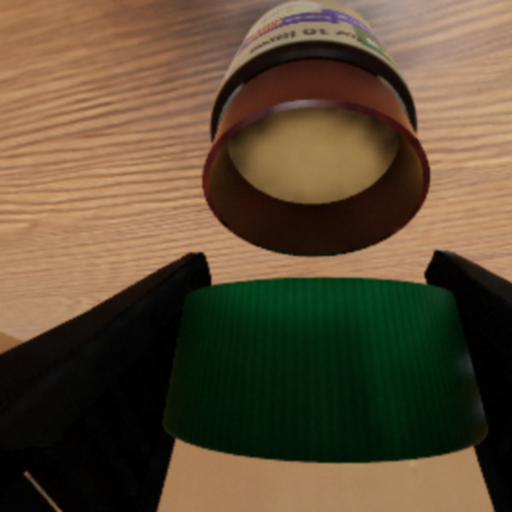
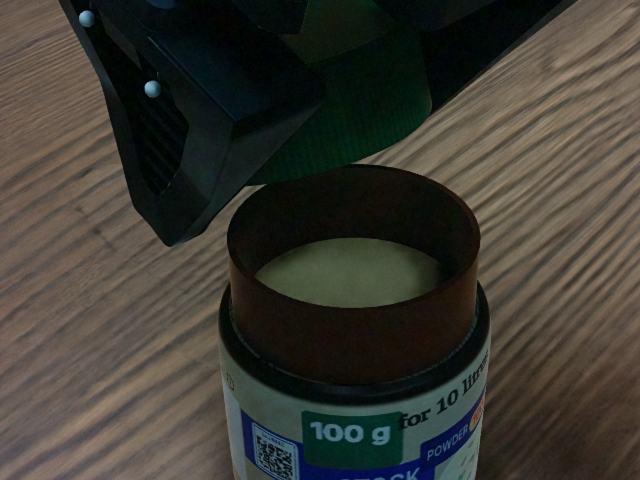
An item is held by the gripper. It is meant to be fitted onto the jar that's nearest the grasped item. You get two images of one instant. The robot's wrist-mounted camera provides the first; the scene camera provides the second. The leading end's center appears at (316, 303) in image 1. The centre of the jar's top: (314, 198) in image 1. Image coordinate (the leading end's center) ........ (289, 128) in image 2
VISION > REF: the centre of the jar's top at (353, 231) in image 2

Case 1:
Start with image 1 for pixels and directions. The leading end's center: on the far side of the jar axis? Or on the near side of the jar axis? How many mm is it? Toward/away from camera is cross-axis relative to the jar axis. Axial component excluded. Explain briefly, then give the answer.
Image 1: leading end at (316, 303), jar at (314, 198)
Image 2: leading end at (289, 128), jar at (353, 231)
Let g be the gap along the axis, d the offset away from image 1's camera, and s the offset to the right in image 1
s ≈ -0.5 mm
In image 1 it looks 28.4 mm out along the axis: 0.75 g + 0.67 d = 28.4
In image 2 it looks -14.9 mm across the axis (right is positive): -0.68 d - 0.73 s = -14.9
Solving: g = 17.8 mm, d = 22.4 mm
=> far side, 22.4 mm
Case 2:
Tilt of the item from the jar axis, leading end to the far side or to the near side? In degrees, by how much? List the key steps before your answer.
If it were straight, the item would be seen about 68° from end-on
It's seen about 83° from end-on
Its back end leans 83 - 68 = 15° to the far side, so its leading end points to the near side
=> near side, 15 degrees
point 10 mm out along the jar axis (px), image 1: (315, 229)
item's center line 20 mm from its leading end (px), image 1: (319, 397)
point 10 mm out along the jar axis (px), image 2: (353, 196)
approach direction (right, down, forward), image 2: [0.02, 0.81, 0.59]
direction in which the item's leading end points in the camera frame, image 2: [0.20, 0.89, 0.41]
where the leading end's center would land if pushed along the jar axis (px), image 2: (292, 192)
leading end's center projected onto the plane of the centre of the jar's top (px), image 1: (314, 245)
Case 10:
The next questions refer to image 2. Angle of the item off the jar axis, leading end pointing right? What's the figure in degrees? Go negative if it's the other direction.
10
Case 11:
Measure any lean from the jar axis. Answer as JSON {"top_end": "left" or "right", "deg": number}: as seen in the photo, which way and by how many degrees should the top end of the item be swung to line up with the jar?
{"top_end": "right", "deg": 10}
